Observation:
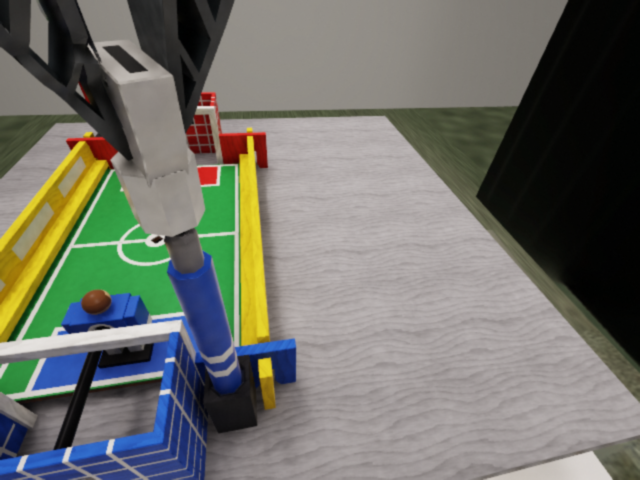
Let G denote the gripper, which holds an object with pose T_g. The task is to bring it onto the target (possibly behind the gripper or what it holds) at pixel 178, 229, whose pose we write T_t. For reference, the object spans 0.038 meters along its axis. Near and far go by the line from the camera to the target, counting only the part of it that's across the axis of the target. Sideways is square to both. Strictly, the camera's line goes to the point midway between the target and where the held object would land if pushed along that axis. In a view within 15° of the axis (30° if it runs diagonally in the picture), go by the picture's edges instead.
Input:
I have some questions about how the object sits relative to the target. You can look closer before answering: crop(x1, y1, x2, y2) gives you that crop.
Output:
crop(40, 90, 240, 290)
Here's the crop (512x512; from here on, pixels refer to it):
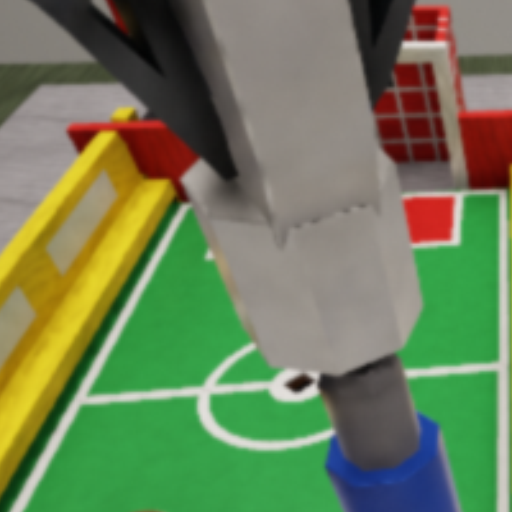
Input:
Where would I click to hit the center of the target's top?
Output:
(355, 357)
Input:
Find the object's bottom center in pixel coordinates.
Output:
(336, 318)
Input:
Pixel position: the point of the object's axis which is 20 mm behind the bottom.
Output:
(284, 147)
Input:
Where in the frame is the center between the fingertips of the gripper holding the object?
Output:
(285, 151)
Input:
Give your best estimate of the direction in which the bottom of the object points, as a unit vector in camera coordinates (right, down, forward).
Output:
[-0.12, 0.68, 0.72]
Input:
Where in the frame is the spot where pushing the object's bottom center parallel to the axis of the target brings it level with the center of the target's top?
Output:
(342, 336)
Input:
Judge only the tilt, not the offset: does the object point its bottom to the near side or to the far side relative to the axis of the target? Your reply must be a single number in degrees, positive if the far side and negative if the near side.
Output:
5
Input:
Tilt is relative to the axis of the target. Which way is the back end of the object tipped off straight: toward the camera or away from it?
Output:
The back end is tipped toward the camera.
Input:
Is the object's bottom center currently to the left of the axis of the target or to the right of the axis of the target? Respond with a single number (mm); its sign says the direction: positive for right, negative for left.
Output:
-0.5
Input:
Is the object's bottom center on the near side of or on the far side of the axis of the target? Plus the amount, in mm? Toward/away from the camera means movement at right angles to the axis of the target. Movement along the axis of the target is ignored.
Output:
Far side, 4.0 mm
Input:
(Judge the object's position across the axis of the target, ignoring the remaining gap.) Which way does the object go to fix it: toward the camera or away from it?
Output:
Toward the camera, 4.0 mm.
